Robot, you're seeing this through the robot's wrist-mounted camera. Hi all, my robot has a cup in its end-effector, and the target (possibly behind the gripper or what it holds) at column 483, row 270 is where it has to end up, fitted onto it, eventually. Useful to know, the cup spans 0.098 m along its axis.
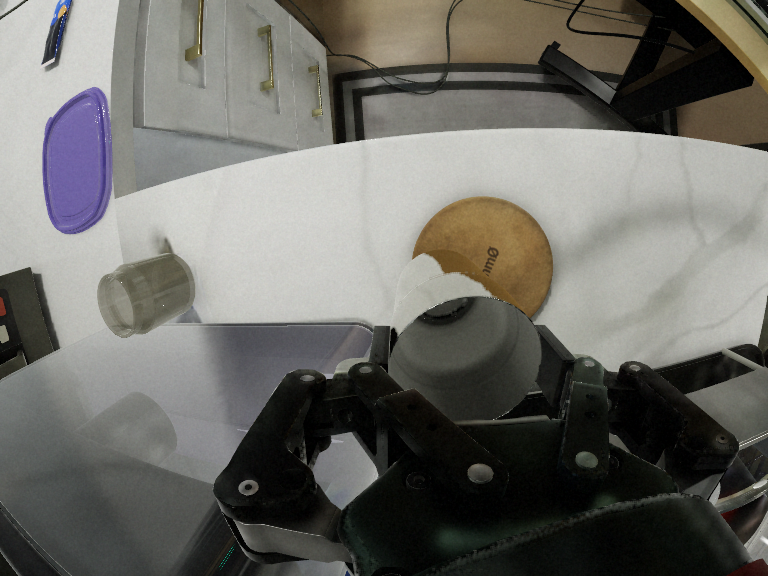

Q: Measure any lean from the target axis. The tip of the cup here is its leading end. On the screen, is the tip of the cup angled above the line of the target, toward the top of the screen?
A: Yes

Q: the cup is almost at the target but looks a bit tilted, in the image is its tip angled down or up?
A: its tip is angled up.

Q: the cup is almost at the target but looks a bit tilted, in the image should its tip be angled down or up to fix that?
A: its tip should be angled down.

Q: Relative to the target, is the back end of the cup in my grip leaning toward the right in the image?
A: Yes

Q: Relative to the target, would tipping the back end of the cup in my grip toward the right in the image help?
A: No

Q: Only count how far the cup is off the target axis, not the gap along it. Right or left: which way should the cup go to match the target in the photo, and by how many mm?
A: Right, 30 mm

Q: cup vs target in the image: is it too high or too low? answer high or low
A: low

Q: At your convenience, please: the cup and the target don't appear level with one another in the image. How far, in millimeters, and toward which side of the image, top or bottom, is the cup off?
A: Toward the bottom, 11 mm

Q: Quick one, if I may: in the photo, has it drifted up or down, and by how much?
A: Down, 11 mm
